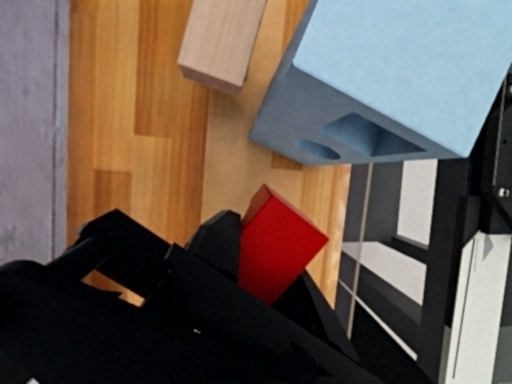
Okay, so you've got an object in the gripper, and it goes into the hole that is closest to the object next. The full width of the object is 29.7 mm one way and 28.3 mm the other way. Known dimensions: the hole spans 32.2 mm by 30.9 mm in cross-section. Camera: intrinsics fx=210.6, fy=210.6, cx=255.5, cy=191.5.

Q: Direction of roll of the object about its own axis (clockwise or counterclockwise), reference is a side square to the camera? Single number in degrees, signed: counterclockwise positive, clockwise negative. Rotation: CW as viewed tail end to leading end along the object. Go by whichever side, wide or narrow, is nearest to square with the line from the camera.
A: -21
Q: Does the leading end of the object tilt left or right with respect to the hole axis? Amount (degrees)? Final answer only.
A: right, 17°
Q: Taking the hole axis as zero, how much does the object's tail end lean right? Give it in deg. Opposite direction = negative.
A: -17
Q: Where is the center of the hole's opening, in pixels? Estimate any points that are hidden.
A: (363, 138)
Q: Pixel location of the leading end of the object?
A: (293, 207)
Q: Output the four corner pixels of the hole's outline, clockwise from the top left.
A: (314, 129), (353, 111), (428, 151), (370, 157)
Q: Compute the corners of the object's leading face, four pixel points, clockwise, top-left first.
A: (263, 182), (307, 217), (331, 240), (272, 194)
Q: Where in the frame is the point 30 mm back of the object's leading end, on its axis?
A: (251, 257)
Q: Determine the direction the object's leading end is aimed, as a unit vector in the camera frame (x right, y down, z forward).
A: [0.63, -0.77, -0.11]
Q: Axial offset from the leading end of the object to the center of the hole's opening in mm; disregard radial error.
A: 38.0 mm
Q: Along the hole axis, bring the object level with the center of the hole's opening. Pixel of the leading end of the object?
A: (328, 127)
